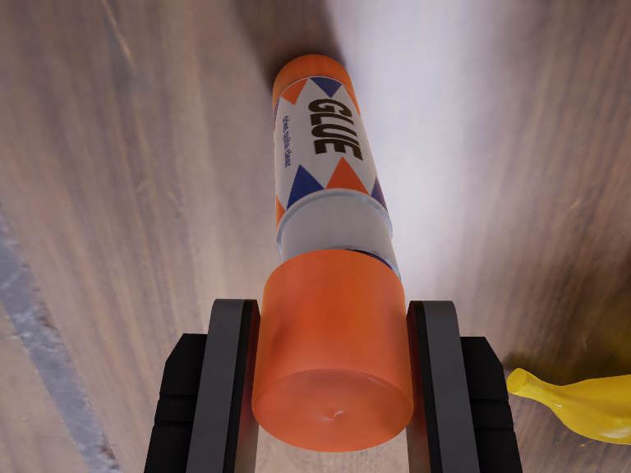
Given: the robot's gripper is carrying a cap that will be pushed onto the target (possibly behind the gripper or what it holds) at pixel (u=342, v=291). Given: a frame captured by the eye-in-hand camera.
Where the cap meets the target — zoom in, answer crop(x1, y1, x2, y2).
crop(130, 113, 490, 473)
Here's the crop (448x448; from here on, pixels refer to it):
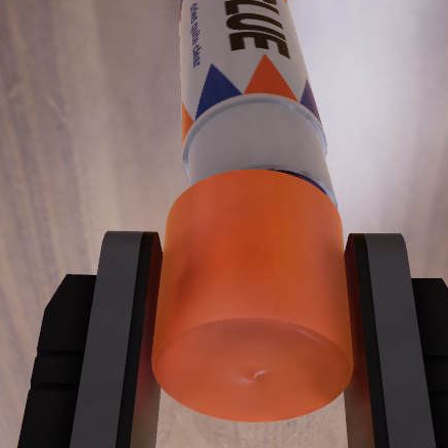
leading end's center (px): (253, 231)
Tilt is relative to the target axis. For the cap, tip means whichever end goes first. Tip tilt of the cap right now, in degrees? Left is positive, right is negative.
-6°
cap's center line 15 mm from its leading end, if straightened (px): (263, 309)
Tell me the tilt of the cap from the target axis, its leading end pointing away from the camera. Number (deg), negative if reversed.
-3
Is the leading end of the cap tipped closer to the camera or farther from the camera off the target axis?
closer
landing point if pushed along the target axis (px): (249, 200)
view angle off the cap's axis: 49°
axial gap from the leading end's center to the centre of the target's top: 7.2 mm
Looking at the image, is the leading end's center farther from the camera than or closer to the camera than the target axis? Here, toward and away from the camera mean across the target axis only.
closer
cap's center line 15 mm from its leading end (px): (252, 313)
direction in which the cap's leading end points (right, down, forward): [0.03, -0.68, 0.74]
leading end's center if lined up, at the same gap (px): (269, 253)
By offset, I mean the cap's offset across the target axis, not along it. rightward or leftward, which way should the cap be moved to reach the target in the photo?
rightward
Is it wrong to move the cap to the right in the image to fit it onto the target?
No
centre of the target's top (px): (264, 221)
